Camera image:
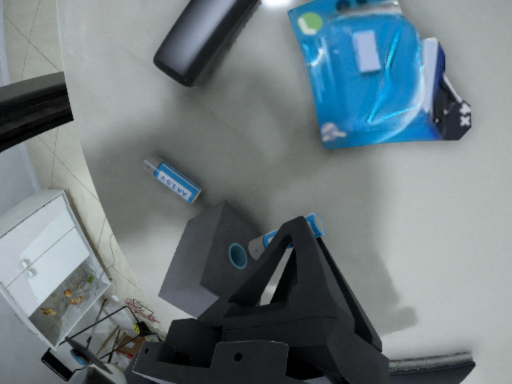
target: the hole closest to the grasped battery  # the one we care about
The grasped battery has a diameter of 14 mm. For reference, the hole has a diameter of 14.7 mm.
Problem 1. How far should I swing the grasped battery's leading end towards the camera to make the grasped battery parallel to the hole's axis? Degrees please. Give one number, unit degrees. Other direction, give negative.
+1
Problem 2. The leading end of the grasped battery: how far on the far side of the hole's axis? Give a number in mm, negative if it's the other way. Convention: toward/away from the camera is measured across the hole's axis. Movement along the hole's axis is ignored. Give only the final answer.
+9.4
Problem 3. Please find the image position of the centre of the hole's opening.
(238, 255)
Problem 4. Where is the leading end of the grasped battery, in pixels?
(253, 251)
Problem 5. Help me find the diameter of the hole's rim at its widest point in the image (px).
22 px
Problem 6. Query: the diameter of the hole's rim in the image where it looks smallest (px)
14 px
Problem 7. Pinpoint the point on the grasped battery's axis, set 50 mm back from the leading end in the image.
(319, 223)
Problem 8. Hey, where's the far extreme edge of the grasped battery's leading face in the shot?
(259, 248)
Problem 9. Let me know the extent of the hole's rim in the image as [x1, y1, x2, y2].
[230, 245, 245, 266]
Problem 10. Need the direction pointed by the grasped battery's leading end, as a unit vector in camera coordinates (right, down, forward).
[-0.76, 0.42, 0.49]
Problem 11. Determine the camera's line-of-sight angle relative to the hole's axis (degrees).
52 deg
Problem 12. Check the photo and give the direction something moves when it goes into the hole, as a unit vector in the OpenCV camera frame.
[-0.77, 0.42, 0.47]
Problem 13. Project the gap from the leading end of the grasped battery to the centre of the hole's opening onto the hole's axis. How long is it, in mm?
6.1 mm
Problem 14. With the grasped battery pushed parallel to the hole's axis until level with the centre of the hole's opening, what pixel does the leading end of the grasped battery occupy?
(246, 253)
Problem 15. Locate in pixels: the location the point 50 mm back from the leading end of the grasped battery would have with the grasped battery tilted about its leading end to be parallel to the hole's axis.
(320, 223)
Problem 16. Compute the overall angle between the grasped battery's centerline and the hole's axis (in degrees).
1 deg
